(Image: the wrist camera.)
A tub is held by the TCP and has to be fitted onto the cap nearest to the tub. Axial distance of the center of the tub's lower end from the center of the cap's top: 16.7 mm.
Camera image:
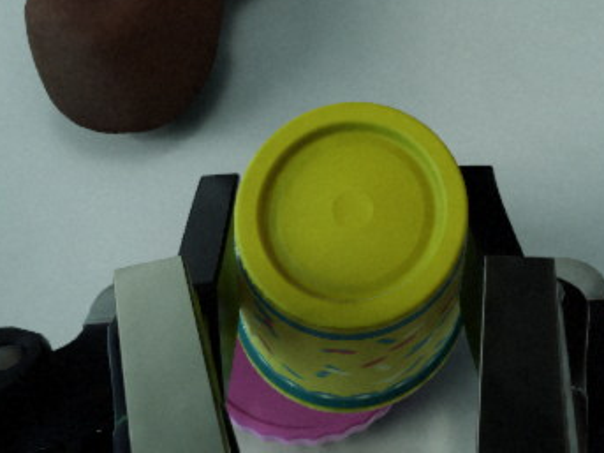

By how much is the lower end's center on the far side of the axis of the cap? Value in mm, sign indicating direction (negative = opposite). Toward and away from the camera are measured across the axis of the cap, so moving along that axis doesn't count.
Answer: -3

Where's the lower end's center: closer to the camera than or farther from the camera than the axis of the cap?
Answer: closer

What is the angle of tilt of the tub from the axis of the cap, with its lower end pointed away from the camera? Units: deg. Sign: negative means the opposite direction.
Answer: 7
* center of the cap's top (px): (310, 306)
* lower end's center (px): (352, 285)
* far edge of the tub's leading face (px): (348, 172)
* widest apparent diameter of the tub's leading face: 244 px
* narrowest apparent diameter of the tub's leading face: 232 px
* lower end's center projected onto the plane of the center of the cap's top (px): (351, 315)
